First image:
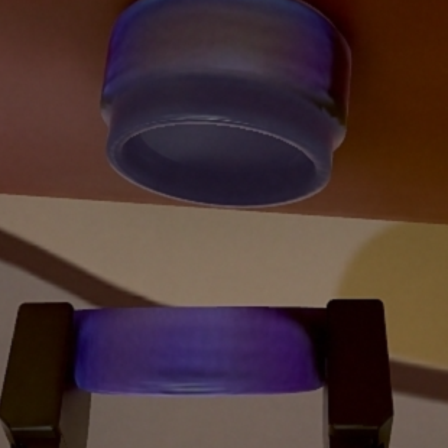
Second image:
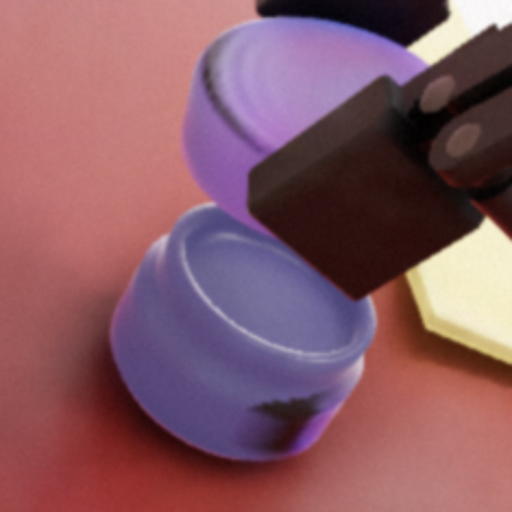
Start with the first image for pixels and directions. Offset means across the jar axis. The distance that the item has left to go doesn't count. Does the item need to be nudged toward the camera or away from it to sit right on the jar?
Toward it
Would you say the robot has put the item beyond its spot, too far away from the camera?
Yes
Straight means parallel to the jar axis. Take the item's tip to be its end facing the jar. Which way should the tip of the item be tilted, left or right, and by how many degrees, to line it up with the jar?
Right, 7 degrees
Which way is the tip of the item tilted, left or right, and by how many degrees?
Left, 7 degrees
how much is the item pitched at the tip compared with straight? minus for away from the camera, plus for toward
+13°
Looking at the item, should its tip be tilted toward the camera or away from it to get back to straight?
away
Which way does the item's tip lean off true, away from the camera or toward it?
Toward
